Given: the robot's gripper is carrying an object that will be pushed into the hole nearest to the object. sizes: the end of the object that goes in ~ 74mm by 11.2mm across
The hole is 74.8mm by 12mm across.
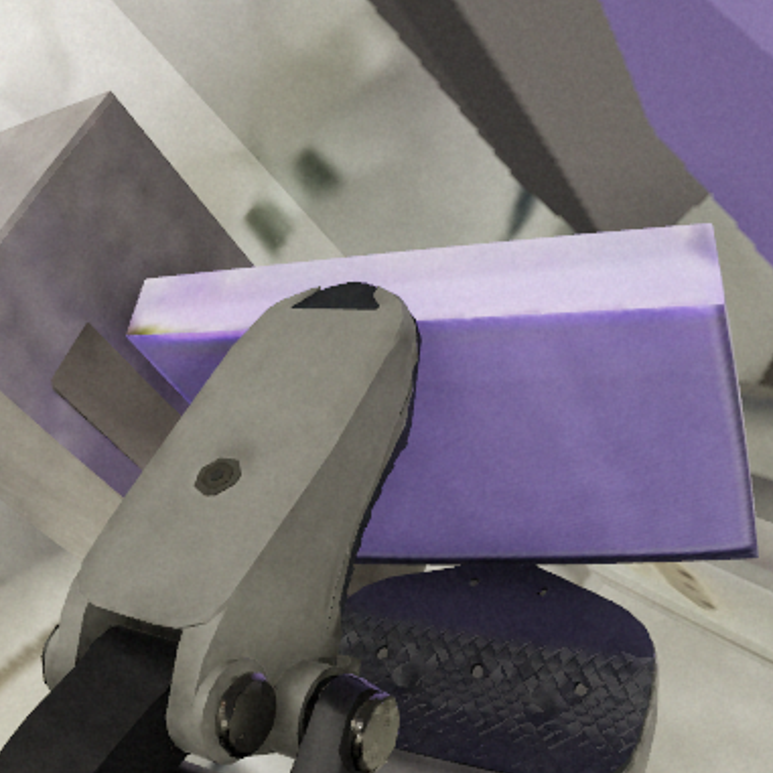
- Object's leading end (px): x=254, y=443
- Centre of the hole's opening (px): x=213, y=488
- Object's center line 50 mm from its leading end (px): x=547, y=432
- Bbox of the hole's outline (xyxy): [62, 323, 330, 611]
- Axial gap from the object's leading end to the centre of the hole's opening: 7 mm
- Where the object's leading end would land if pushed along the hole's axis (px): x=224, y=441
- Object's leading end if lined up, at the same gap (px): x=243, y=492
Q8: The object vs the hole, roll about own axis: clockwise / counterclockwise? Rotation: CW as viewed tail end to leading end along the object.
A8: Counterclockwise
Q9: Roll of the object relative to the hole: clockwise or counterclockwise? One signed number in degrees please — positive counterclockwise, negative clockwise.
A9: 3.0
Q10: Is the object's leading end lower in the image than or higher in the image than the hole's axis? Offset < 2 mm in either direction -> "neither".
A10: Higher
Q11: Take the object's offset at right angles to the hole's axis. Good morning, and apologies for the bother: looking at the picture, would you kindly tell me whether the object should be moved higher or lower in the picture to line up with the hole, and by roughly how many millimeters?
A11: Lower, by 8 mm
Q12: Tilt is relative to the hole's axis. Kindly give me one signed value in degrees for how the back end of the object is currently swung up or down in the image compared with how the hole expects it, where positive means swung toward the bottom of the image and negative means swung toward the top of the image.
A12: -5.1°
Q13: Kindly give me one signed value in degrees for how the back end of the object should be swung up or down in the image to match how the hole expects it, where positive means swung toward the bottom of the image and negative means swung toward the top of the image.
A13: +5.1°
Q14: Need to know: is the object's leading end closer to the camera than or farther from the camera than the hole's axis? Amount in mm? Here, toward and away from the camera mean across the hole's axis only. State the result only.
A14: Farther, 2 mm
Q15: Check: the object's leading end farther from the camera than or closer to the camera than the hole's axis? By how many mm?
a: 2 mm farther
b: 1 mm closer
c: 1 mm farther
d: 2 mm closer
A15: a
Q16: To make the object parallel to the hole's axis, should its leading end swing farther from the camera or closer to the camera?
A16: Farther
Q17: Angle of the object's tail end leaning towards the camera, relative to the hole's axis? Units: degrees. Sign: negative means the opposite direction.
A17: -12.0
